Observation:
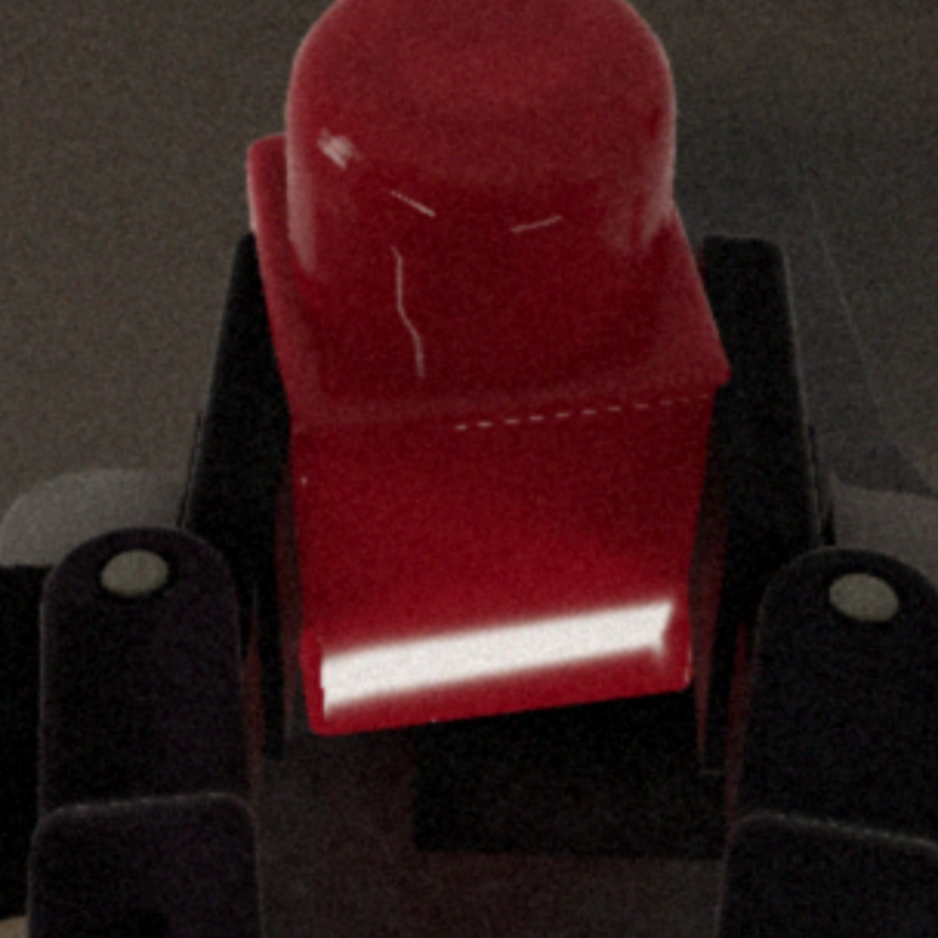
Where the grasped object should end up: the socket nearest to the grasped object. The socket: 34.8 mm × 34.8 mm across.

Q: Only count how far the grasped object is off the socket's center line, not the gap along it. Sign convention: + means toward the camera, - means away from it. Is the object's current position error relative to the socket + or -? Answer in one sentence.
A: The error is -.

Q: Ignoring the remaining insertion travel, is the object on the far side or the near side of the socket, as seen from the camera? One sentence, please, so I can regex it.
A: It is on the far side.

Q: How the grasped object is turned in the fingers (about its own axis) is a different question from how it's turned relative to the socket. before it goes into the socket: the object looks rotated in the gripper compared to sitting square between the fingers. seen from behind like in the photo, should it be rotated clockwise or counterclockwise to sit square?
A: clockwise

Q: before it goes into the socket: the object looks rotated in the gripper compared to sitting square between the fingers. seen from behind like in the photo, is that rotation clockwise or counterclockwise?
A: counterclockwise

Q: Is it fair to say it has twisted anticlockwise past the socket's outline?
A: Yes

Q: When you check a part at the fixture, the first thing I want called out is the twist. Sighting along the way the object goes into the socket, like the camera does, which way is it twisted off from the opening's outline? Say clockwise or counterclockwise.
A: counterclockwise

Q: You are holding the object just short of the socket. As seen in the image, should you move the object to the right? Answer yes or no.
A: Yes
